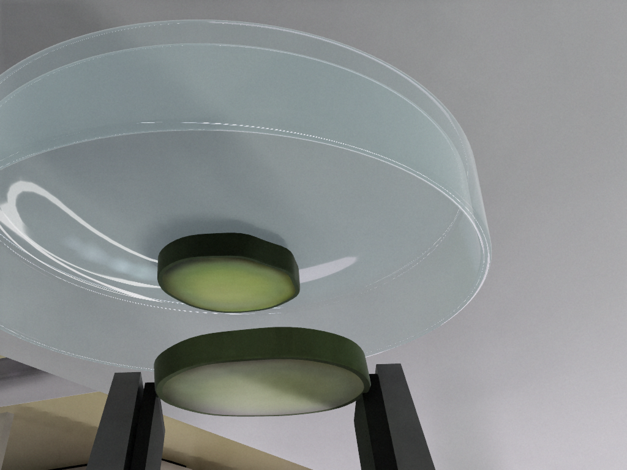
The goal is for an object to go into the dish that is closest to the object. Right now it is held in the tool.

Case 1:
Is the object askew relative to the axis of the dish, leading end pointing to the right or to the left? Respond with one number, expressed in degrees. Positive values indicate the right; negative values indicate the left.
0

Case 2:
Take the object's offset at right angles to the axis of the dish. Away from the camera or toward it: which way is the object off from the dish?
toward

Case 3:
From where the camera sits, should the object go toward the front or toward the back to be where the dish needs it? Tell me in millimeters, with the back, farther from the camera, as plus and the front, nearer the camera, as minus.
+12.5 mm

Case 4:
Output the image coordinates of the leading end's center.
[260, 365]

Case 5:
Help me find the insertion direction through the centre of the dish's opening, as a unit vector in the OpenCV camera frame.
[-0.04, -0.87, 0.50]

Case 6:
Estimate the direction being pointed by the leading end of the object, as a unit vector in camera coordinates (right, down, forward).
[-0.05, -0.87, 0.49]

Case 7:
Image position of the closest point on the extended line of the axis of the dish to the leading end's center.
[220, 389]

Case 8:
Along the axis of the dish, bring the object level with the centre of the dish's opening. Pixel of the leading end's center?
[260, 262]

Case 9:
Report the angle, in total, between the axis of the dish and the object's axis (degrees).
0
